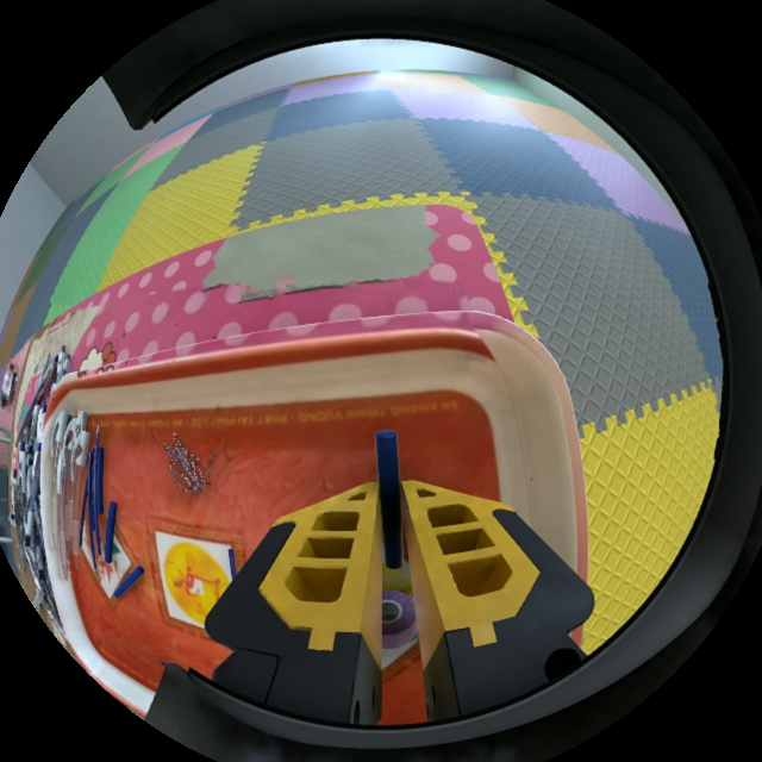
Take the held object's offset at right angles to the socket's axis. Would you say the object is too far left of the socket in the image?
No
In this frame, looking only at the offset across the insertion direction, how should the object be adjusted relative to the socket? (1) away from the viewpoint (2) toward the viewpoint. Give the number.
2
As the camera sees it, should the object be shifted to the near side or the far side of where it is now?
the near side
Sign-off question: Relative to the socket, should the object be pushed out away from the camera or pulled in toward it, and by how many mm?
In toward the camera, 9 mm
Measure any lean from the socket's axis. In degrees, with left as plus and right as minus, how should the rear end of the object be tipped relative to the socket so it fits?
+1.7°
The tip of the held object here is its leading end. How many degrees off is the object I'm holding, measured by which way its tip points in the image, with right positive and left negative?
-1.7°
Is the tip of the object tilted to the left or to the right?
The tip is tilted to the left.
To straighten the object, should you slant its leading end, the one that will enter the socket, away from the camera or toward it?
away
